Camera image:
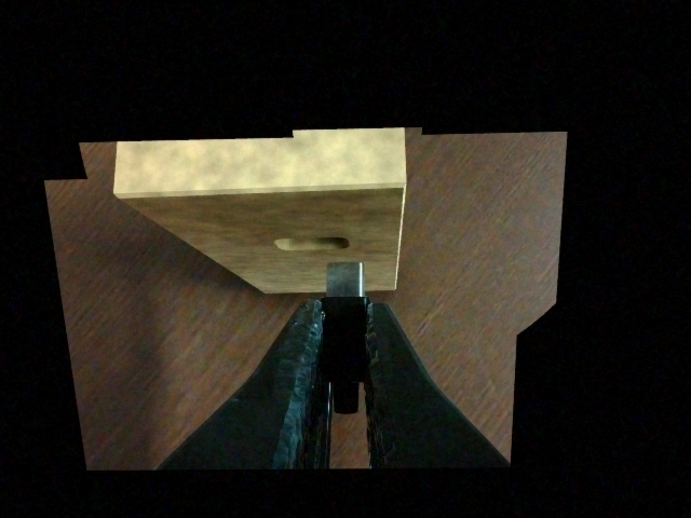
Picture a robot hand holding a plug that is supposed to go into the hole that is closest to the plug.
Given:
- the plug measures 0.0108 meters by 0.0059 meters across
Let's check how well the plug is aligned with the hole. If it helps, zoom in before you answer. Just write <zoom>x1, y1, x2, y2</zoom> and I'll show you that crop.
<zoom>210, 210, 500, 500</zoom>
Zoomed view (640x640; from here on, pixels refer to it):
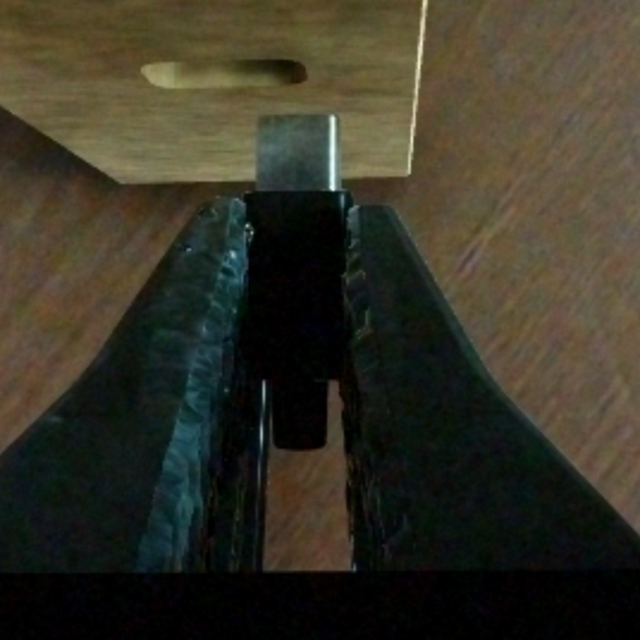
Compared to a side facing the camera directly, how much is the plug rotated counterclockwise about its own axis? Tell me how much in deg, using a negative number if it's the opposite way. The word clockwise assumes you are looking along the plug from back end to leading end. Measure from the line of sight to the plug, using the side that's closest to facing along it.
+8
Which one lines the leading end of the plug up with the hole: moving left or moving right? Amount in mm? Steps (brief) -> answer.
Leading end at (297, 115), hole at (225, 74)
Gap along the axis ≈ 4.3 mm
Pushed straight in, it lands at (297, 72)
Its miss has a component of 71.6 px right
Scale that way ≈ 10.15 px/mm
Offset = 71.6 / 10.15 = 7.1 mm
Final answer: 7.1 mm left
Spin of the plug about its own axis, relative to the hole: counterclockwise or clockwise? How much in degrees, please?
3° counterclockwise
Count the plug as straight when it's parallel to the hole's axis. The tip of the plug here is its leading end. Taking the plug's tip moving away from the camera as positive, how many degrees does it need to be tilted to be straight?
4°
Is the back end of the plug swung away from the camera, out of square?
Yes
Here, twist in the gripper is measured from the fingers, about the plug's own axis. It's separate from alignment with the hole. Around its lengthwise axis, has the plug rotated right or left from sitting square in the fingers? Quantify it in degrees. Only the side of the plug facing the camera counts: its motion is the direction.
6° left
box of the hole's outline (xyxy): [140, 59, 307, 88]
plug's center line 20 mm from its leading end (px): (299, 323)
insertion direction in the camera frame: [-0.01, -0.98, 0.20]
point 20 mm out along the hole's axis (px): (226, 278)
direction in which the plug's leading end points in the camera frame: [-0.01, -0.99, 0.13]
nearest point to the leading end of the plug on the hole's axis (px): (225, 117)
